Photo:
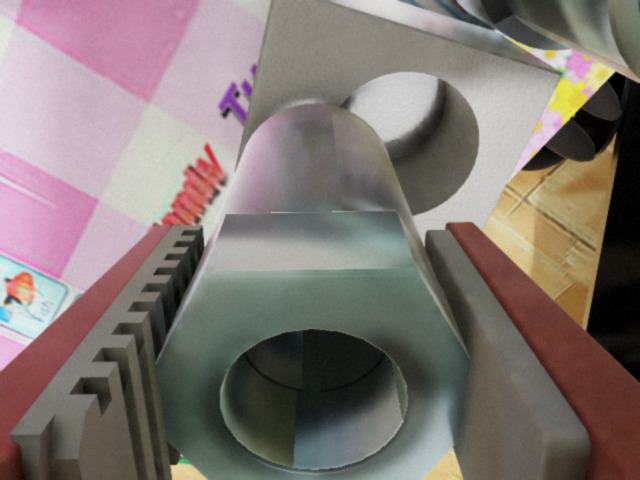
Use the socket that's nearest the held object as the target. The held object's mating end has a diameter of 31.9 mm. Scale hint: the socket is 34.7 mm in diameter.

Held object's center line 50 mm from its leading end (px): (314, 322)
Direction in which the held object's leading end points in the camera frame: [-0.01, -0.46, 0.89]
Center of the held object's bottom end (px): (315, 179)
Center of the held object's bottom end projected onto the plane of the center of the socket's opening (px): (316, 159)
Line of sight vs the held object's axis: 21°
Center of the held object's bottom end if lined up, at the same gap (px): (408, 170)
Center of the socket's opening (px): (401, 150)
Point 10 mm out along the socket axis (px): (407, 167)
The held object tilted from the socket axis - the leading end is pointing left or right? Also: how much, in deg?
Left, 1°
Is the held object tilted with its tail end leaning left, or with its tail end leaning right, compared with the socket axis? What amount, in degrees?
Right, 1°
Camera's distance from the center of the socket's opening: 12.2 cm
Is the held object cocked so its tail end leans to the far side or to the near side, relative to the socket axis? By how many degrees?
Near side, 4°
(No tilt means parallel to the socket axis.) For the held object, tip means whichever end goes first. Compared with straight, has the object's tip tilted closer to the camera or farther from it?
Farther from the camera.
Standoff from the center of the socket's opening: 11 mm
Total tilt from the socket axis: 4°
